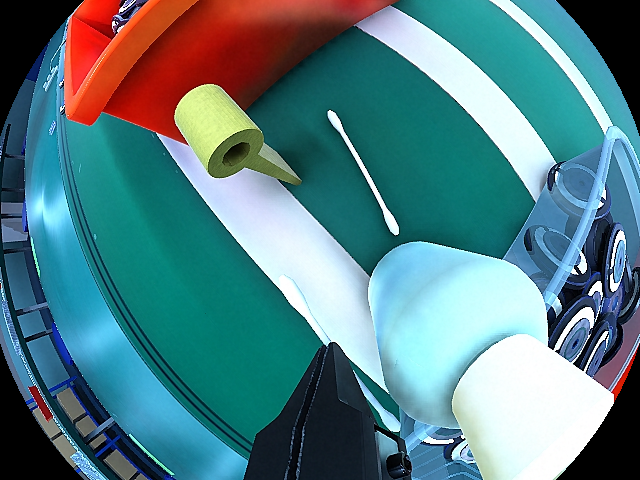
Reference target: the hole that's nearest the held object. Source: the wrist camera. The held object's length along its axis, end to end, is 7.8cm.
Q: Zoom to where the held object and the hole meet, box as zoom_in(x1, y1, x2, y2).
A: zoom_in(120, 110, 380, 370)
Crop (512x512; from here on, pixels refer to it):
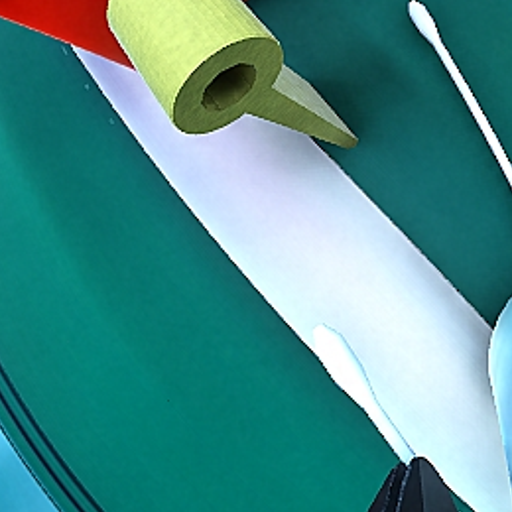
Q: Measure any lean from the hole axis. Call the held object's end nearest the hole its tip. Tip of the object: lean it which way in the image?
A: Left
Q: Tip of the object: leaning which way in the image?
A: Right
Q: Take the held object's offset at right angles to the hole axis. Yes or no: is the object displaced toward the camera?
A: No
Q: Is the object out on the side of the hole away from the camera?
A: Yes
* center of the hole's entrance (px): (229, 88)
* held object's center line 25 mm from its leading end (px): (405, 453)
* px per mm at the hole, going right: 7.1
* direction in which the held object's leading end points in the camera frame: [-0.55, -0.83, 0.04]
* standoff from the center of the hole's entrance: 0.0333 m
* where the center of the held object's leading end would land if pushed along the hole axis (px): (198, 168)
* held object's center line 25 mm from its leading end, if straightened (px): (418, 444)
